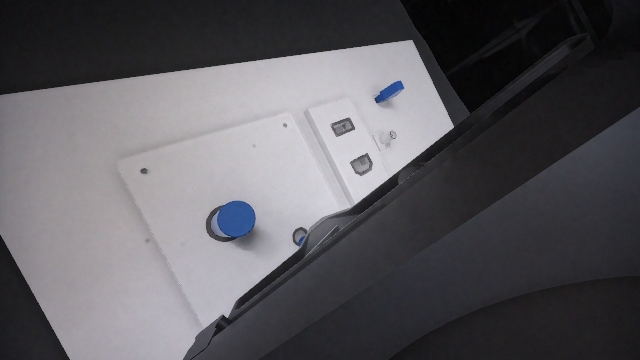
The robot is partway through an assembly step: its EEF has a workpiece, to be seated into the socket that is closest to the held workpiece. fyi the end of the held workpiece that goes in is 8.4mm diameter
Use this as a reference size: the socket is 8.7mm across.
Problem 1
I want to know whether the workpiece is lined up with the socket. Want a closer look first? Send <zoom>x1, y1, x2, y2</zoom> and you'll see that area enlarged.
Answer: <zoom>240, 200, 340, 300</zoom>
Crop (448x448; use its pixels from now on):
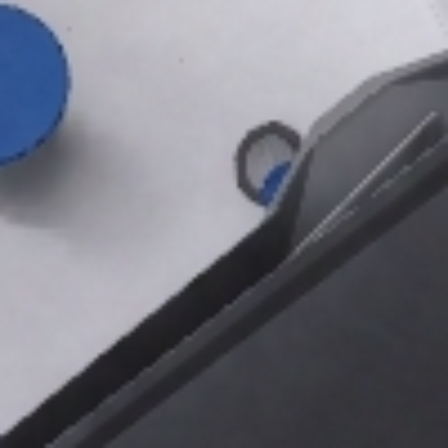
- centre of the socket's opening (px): (272, 164)
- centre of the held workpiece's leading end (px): (284, 193)
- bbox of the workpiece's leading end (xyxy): [260, 165, 307, 222]
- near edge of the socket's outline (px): (245, 163)
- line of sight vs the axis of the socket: 24 degrees
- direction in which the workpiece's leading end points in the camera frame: [-0.60, 0.38, 0.70]
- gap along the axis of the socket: 5 mm
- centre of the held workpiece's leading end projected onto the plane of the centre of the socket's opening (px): (270, 192)
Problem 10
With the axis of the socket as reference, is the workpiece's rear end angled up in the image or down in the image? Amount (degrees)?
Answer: Unclear from this view: somewhere between 18 degrees up and 30 degrees down. A closer look or another angle would help.
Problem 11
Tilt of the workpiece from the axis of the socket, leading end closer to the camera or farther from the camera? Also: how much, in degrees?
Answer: Hard to tell from this view: probably between 43 degrees closer and 4 degrees farther. I'd look again from closer, or from another side.
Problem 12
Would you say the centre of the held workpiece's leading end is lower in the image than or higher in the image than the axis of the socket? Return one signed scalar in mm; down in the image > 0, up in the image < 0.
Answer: 4
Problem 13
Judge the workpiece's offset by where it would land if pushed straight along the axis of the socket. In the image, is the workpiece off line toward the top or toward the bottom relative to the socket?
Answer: Toward the bottom
